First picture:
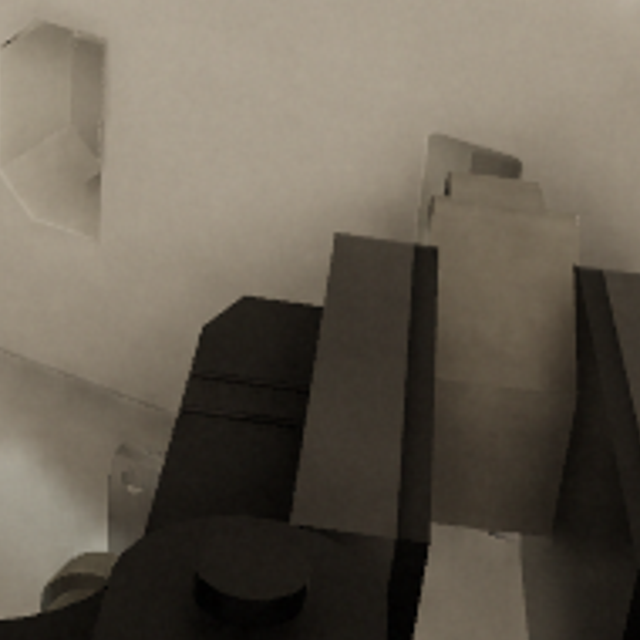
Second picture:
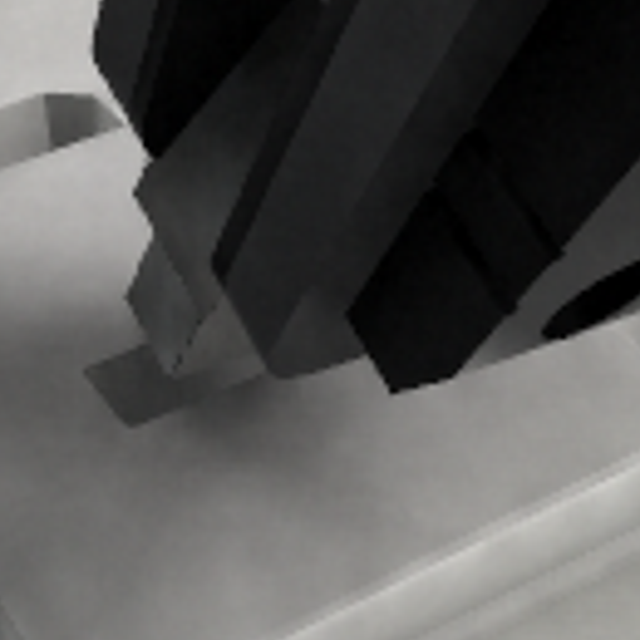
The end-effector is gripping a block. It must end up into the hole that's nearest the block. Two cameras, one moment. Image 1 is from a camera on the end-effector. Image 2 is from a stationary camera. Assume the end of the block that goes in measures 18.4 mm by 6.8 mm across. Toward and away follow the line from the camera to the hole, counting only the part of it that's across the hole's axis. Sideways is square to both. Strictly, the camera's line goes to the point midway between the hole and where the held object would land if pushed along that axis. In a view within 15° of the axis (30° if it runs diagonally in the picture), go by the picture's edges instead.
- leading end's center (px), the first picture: [475, 294]
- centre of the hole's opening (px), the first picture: [459, 258]
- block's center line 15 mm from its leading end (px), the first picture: [483, 382]
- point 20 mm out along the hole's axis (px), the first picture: [341, 384]
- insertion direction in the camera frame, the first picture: [0.41, -0.39, 0.83]
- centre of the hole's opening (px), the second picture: [221, 348]
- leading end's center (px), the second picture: [262, 304]
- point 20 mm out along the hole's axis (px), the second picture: [210, 103]
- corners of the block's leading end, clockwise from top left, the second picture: [124, 296], [346, 236], [392, 312], [169, 379]
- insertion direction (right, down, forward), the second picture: [0.09, 0.71, 0.70]
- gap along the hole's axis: 6 mm
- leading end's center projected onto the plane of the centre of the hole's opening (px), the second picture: [263, 370]
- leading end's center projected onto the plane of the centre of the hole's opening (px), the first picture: [506, 259]

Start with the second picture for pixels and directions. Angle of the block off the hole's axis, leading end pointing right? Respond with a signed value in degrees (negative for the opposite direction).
-20

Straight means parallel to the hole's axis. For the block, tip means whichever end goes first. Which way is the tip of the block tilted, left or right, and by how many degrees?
Left, 20 degrees

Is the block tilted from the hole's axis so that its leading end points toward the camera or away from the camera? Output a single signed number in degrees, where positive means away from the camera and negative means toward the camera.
+17

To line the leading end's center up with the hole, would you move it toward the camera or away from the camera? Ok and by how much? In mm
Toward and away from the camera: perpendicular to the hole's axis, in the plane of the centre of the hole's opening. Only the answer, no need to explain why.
3 mm away

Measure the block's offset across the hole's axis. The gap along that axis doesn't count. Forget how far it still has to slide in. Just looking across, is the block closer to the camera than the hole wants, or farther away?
closer

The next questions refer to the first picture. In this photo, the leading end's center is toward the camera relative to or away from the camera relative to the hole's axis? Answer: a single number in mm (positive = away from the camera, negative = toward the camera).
-3

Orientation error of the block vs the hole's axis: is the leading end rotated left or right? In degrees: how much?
16° left

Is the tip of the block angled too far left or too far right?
Too far left
